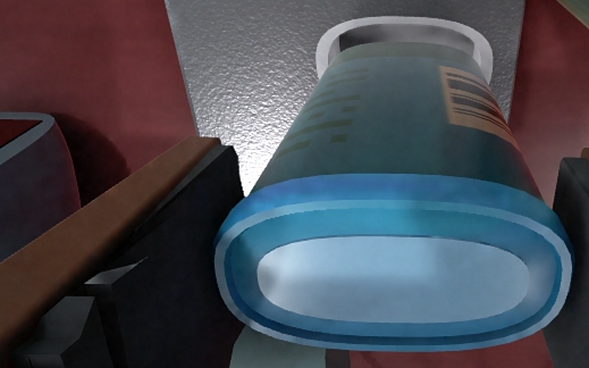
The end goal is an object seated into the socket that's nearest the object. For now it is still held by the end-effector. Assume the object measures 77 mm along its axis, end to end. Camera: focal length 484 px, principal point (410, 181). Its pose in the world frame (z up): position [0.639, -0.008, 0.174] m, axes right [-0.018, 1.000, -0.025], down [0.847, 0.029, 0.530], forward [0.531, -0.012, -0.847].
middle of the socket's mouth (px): (404, 66)
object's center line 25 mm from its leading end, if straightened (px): (400, 127)
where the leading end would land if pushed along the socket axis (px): (405, 73)
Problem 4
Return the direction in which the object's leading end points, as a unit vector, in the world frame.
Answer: [0.08, -0.02, -1.00]
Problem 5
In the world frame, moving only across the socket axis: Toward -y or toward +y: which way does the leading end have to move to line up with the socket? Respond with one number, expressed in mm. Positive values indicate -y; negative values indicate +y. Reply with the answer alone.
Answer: 0.4
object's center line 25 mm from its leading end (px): (402, 119)
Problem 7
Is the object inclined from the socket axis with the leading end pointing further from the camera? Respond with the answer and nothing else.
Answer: yes
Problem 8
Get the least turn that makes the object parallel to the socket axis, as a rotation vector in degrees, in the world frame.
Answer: [1, 5, 0]
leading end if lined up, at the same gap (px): (402, 77)
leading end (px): (404, 84)
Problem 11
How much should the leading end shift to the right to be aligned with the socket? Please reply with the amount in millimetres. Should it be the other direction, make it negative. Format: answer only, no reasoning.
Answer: -0.6
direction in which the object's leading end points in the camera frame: [0.00, -0.46, 0.89]
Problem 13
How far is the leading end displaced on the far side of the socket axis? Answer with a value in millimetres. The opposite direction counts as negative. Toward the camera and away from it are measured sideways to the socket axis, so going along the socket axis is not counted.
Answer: 1.7
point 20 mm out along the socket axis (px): (400, 95)
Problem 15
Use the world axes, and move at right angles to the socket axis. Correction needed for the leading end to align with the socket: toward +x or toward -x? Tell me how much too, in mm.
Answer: -x, 1.8 mm
